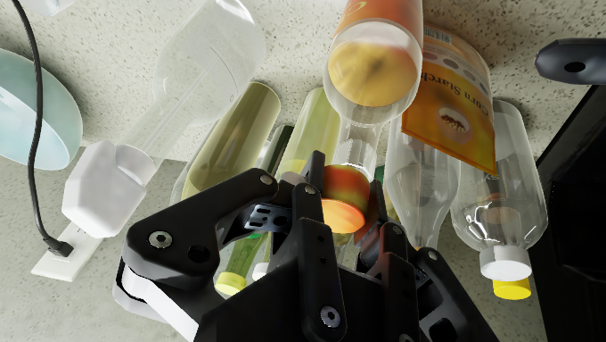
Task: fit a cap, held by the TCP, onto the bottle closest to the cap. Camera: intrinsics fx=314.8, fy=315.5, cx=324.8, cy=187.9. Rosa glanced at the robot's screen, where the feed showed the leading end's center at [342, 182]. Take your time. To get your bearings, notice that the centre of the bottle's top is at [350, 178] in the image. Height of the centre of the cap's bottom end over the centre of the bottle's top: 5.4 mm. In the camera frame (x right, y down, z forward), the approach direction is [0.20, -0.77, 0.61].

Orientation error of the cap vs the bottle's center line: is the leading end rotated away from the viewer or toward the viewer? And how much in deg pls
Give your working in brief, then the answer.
If it were straight, the cap would be seen about 51° from end-on
It's seen about 53° from end-on
Its tail end leans 53 - 51 = 2° away from the viewer, so its leading end points toward the viewer
Final answer: toward, 2°

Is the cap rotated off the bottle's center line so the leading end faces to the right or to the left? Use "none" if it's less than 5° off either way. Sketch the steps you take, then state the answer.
Leading end at [342, 182]
20 mm back along its center line: [334, 213]
If it were straight, that would be at [335, 212]
The difference has a component of 0.6 px to the left
At about 1.99 px/mm, that's 0.6 / 1.99 = 0.3 mm
Its tail end leans asin(0.3 / 20) = 1° that way, so its leading end points to the right
Final answer: none

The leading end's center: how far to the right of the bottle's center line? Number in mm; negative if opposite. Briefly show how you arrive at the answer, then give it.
Leading end at [342, 182], bottle at [350, 178]
Gap along the axis ≈ 5.4 mm
Pushed straight on, it lands at [343, 175]
Its miss has a component of 7.0 px to the left
Scale that way ≈ 1.81 px/mm
Offset = 7.0 / 1.81 = 3.9 mm
Final answer: -3.9

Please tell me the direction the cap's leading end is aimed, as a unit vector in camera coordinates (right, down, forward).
[0.22, -0.78, 0.58]
